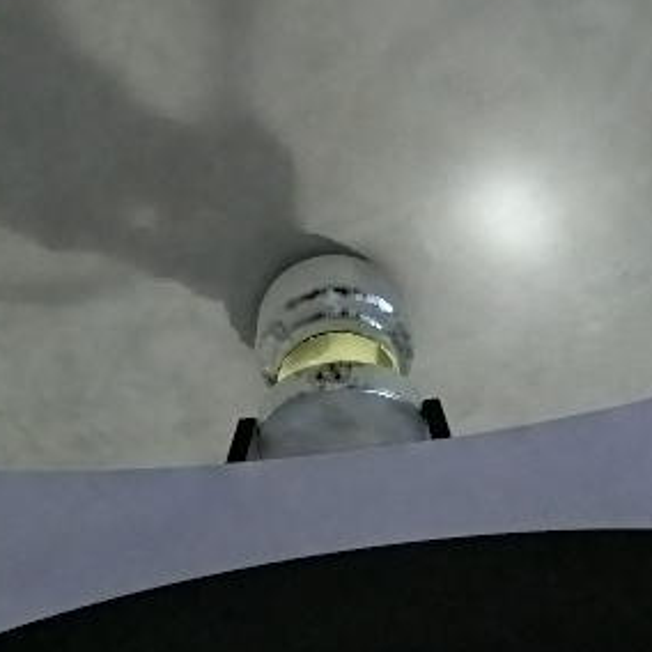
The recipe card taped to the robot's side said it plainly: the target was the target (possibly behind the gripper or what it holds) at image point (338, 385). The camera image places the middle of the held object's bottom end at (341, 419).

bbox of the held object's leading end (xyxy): [257, 360, 424, 466]
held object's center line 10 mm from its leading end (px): (342, 440)
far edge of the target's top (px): (341, 432)
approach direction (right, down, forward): [0.01, -0.44, 0.90]
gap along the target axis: 41.9 mm
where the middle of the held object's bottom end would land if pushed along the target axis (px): (336, 359)
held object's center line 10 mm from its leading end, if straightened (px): (342, 436)
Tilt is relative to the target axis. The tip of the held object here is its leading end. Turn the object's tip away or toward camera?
away
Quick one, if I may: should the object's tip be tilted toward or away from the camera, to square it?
Away
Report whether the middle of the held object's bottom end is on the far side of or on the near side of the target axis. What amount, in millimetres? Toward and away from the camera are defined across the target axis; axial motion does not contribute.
14.4 mm to the near side
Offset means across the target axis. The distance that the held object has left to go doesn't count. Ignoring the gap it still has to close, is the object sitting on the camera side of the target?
Yes
